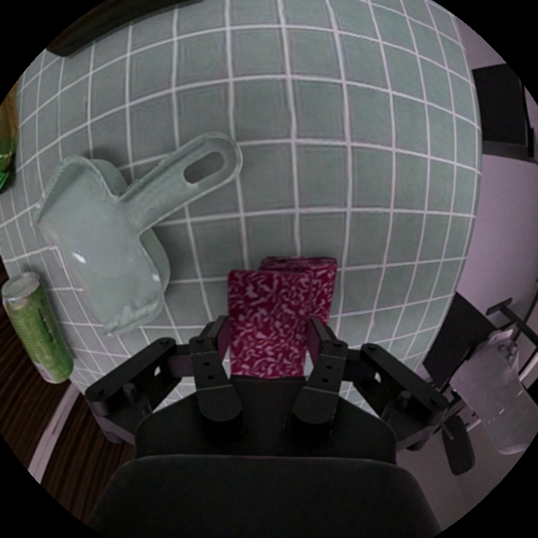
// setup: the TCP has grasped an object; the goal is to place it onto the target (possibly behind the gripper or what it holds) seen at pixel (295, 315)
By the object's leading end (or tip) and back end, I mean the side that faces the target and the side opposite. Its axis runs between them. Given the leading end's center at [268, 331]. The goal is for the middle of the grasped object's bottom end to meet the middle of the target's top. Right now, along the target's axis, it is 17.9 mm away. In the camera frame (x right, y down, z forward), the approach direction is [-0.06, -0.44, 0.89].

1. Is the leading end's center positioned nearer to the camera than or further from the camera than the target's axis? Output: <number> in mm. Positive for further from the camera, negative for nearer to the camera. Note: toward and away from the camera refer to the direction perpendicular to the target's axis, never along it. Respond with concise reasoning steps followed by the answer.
Leading end at [268, 331], target at [295, 315]
Gap along the axis ≈ 17.9 mm
Pushed straight on, it lands at [267, 316]
Its miss has a component of 4.3 px nearer to the camera
Scale that way ≈ 0.97 px/mm
Offset = 4.3 / 0.97 = 4.4 mm
=> -4.4
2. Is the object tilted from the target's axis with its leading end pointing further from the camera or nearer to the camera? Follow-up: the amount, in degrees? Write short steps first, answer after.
Leading end at [268, 331]
10 mm back along its center line: [268, 337]
If it were straight, that would be at [269, 341]
The difference has a component of 3.3 px nearer to the camera
At about 1.03 px/mm, that's 3.3 / 1.03 = 3.2 mm
Its back end leans asin(3.2 / 10) = 19° that way, so its leading end points further from the camera
=> further, 19 degrees
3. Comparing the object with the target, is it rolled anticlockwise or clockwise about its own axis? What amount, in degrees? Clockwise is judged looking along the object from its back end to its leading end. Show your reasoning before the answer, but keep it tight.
Across its leading end, its midline runs from [229, 330] to [308, 332]
Matched to the target, that would run from [229, 330] to [308, 331]
So it's rolled about 1° clockwise
=> clockwise, 1 degree
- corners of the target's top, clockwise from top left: [258, 265], [338, 264], [321, 350], [259, 354]
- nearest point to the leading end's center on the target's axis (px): [299, 330]
